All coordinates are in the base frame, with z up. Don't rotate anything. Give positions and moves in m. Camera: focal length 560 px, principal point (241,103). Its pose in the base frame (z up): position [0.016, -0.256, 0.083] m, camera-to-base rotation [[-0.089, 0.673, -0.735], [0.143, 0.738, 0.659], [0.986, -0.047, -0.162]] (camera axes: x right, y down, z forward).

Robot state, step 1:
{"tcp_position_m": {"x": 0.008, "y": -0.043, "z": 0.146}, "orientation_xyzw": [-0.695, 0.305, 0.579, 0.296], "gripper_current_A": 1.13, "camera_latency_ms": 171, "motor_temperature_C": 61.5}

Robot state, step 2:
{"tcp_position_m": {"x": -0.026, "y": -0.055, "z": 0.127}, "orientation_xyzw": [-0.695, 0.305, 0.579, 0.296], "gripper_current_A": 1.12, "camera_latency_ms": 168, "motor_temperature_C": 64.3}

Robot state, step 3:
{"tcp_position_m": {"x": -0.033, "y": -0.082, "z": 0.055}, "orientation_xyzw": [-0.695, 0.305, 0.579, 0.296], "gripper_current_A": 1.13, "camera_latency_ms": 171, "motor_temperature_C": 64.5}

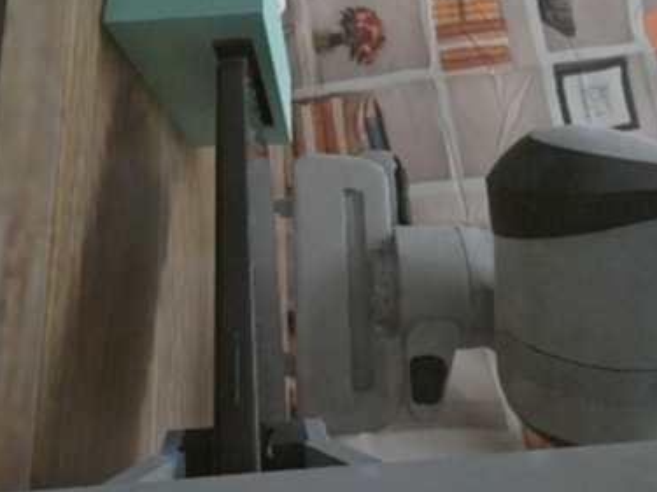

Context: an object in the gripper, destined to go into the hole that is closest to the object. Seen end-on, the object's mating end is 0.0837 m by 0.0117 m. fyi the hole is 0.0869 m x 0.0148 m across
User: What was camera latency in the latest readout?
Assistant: 171 ms
